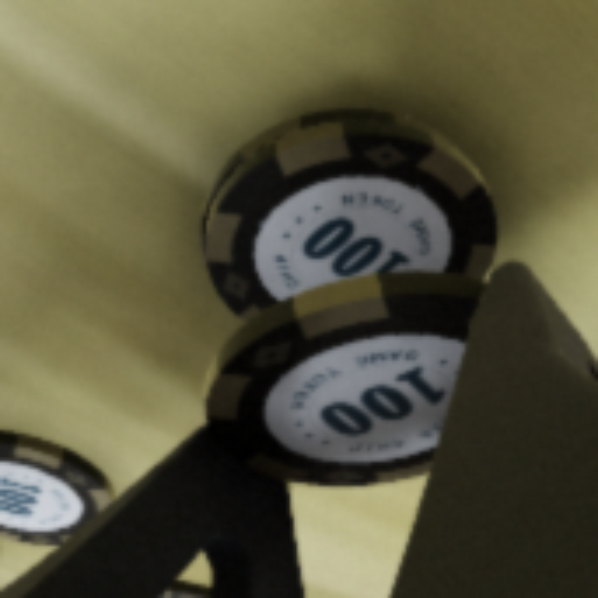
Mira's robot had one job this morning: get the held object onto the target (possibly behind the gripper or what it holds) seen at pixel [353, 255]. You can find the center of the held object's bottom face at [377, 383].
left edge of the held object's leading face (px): [208, 407]
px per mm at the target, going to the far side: 5.3

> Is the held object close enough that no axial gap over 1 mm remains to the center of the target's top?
no
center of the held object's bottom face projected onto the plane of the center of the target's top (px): [360, 256]
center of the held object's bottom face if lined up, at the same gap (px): [369, 382]

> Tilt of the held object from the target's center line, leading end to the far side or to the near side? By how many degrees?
near side, 4.6°

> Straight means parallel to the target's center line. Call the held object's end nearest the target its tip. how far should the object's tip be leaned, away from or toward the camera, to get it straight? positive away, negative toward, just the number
+4.6°
